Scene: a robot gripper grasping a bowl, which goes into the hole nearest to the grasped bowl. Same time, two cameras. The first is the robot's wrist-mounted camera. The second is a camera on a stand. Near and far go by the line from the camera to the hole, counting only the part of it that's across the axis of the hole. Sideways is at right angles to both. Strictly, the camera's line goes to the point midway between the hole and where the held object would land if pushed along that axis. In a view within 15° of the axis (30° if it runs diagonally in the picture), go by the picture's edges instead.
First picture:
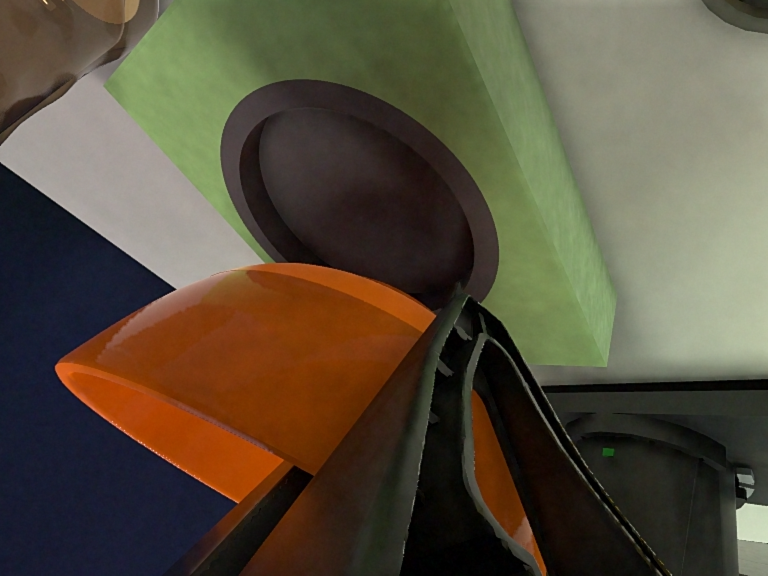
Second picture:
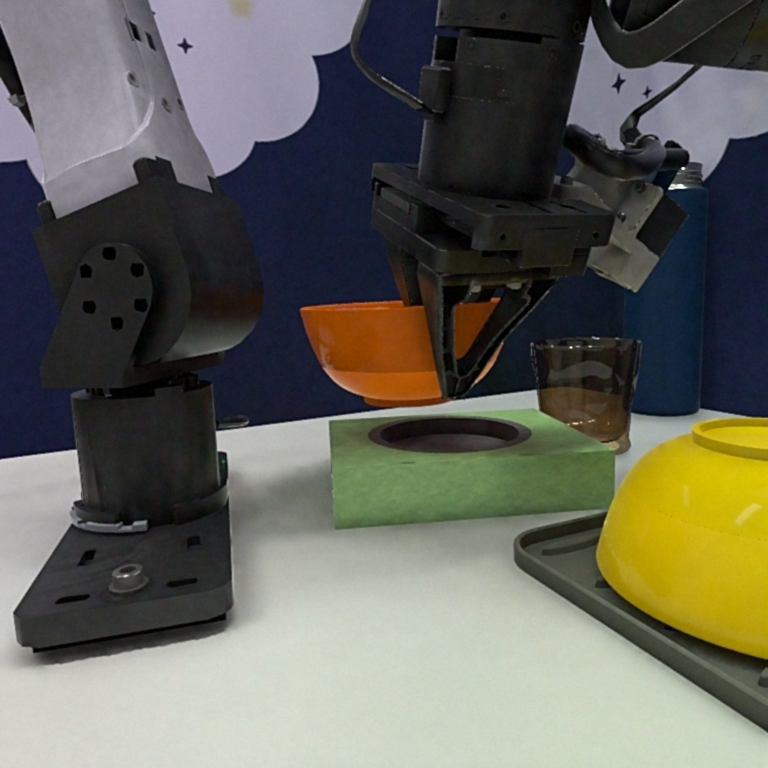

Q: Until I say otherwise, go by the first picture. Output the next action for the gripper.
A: Move the bowl 24.9 mm to the left and 6.5 mm toward the viewer. Then guide it straight in.
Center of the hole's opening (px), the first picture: (349, 230)
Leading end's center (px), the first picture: (378, 333)
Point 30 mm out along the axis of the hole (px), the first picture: (302, 298)
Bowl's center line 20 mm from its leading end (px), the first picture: (350, 388)
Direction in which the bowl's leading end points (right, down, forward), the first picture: [0.40, -0.72, 0.56]
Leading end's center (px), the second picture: (409, 398)
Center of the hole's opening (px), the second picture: (448, 431)
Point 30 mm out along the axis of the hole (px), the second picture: (447, 382)
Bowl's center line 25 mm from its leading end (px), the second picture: (408, 355)
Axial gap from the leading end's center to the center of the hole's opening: 23.2 mm
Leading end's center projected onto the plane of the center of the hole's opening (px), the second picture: (411, 437)
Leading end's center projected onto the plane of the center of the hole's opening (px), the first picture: (407, 280)

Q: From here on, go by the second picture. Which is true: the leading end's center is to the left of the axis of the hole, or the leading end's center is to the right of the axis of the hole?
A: Left

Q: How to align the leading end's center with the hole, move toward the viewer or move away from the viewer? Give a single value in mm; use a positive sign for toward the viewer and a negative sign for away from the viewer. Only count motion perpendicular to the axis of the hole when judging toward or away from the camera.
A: -12.7

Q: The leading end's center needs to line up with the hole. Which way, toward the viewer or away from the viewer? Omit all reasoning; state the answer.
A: Away

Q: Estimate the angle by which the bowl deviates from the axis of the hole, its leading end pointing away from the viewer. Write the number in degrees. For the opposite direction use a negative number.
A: 0.8

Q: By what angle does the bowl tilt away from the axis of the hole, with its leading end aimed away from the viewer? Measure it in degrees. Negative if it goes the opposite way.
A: 0.8
